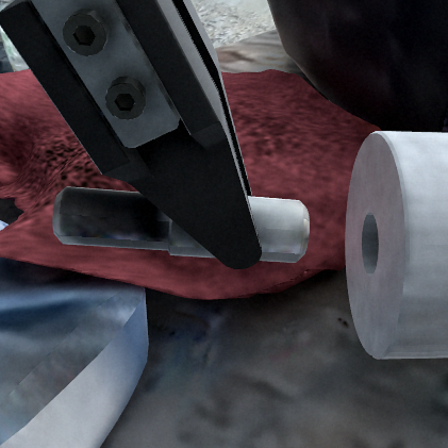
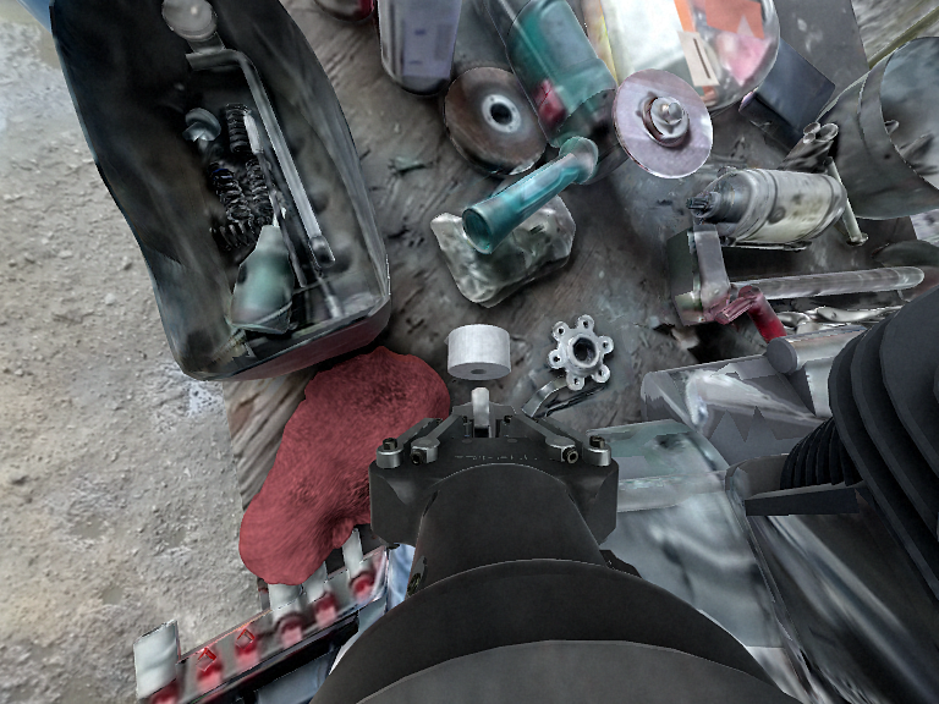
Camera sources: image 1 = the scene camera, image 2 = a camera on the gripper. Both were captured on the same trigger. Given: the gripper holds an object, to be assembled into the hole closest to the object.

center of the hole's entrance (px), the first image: (369, 244)
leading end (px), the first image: (304, 232)
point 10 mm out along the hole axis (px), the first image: (323, 243)
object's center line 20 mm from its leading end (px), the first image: (207, 225)
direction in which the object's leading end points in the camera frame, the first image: [0.98, 0.07, 0.16]
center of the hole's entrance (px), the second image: (479, 371)
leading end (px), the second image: (480, 389)
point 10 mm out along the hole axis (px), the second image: (479, 384)
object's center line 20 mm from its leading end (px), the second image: (480, 416)
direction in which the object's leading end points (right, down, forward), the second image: [-0.01, -0.91, 0.42]
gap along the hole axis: 14 mm
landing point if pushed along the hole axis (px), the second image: (480, 370)
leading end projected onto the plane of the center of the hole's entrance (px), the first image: (372, 232)
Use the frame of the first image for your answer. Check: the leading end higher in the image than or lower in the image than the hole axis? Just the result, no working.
higher
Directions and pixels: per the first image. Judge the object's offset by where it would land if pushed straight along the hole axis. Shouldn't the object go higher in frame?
No
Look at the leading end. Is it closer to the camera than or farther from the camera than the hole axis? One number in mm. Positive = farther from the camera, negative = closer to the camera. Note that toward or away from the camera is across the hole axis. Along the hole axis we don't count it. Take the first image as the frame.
-2
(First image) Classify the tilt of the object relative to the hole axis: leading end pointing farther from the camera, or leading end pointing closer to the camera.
farther
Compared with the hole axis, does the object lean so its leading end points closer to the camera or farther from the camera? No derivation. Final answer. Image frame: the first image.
farther
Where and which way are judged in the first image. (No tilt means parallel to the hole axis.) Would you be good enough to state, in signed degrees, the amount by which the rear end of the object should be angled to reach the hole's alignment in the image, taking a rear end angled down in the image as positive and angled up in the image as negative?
+4°
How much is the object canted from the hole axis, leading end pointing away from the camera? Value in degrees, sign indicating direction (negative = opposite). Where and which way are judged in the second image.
5
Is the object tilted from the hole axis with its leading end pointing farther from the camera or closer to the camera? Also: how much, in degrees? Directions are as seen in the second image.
5 deg farther
